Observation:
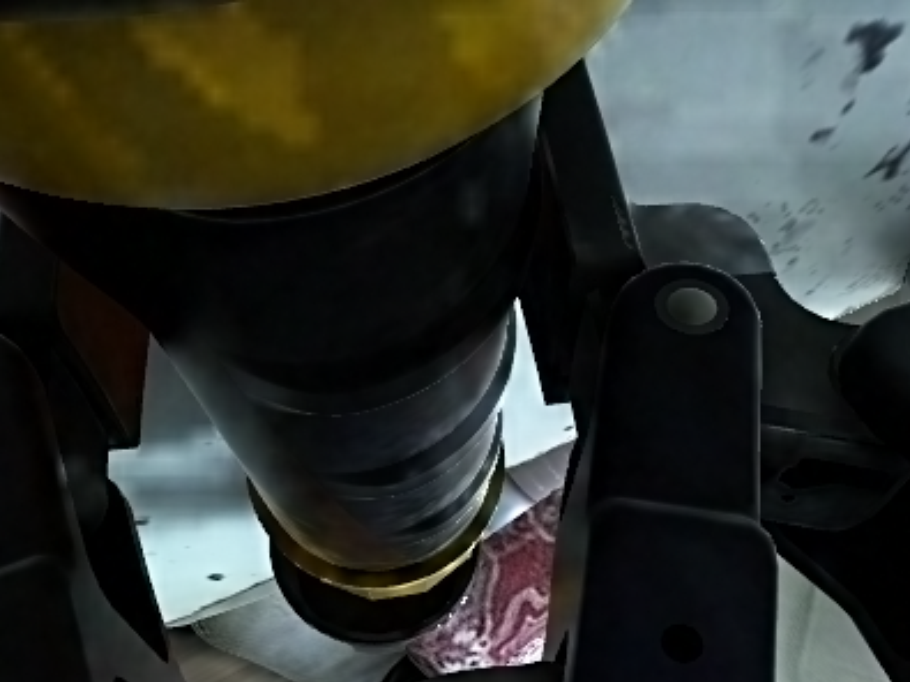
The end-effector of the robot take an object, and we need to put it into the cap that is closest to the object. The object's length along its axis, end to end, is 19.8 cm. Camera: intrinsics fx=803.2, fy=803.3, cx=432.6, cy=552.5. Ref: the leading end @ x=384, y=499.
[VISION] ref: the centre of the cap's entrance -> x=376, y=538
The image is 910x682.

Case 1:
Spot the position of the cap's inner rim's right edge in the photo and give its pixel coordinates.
x=473, y=535

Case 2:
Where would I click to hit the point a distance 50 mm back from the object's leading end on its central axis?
x=362, y=411

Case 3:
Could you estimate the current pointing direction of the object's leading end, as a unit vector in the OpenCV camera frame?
[0.01, 0.22, 0.97]

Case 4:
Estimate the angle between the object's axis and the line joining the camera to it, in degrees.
17.3°

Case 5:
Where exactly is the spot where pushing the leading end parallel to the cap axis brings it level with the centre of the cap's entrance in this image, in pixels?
x=384, y=526

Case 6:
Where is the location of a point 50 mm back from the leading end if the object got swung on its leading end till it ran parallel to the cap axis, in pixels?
x=382, y=387

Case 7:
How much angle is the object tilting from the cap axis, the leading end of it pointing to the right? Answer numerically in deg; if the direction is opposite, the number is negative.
3.8

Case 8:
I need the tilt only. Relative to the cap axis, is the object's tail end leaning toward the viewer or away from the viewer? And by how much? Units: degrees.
Toward, 4.9°

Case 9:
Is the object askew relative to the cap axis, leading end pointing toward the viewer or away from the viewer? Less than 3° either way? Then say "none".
Away

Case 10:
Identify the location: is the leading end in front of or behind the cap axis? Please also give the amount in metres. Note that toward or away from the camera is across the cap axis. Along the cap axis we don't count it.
Behind, 0.003 m

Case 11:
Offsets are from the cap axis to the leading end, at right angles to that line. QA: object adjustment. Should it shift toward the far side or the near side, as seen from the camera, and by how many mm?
Near side, 3 mm
